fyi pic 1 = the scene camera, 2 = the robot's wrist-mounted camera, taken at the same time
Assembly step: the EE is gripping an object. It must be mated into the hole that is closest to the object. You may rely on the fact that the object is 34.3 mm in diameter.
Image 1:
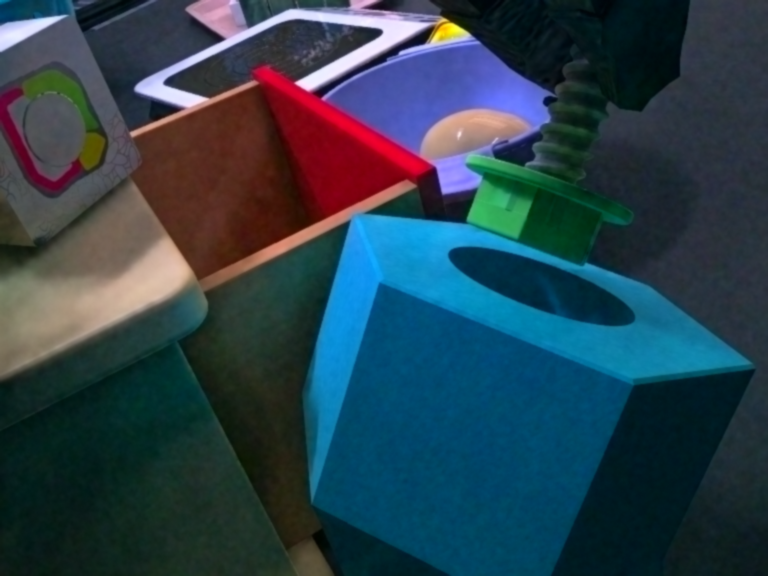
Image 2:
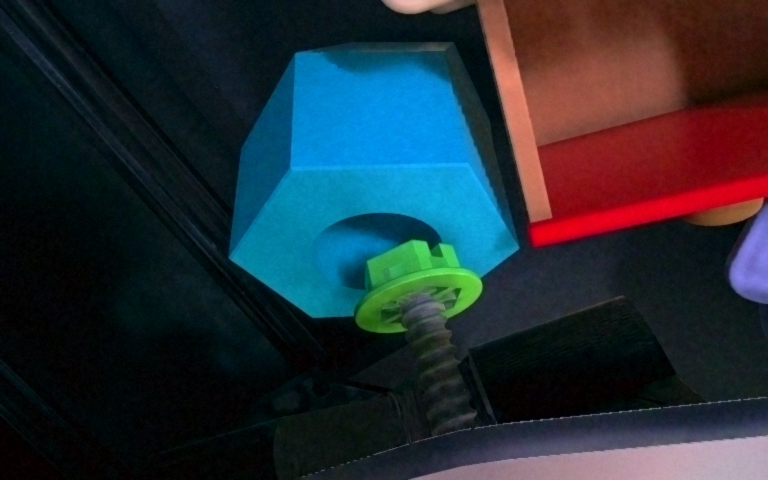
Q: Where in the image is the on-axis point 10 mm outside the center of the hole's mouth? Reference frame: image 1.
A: [558, 234]

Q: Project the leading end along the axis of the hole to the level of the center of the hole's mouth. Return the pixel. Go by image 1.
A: [517, 267]

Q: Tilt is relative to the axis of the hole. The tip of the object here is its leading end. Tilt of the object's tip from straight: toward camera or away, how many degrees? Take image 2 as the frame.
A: Toward, 7.1°

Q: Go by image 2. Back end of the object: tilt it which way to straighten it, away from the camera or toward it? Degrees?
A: Toward the camera, 7.1°

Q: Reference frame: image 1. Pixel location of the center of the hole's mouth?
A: [540, 282]

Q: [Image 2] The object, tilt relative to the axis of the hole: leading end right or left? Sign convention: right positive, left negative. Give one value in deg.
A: -9.6

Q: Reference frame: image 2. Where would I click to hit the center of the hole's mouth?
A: [376, 255]

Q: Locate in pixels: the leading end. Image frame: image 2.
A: [407, 263]

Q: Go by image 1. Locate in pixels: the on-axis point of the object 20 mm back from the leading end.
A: [563, 150]

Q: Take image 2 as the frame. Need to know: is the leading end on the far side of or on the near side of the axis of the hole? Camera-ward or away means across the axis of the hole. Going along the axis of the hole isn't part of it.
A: near side

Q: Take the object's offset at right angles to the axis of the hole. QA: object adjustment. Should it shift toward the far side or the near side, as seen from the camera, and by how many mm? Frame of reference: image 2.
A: Far side, 1 mm

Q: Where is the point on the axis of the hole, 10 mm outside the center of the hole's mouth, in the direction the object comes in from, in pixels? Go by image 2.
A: [378, 285]

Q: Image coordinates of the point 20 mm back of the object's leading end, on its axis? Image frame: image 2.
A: [427, 331]

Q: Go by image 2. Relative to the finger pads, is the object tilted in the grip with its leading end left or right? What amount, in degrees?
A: 0.6° left

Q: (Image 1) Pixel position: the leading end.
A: [525, 245]

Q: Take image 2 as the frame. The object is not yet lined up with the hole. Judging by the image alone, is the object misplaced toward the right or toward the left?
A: Toward the right

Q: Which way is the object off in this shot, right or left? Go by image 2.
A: It's off to the right.

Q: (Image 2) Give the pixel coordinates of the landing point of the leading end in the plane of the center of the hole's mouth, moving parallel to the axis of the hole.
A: [405, 249]
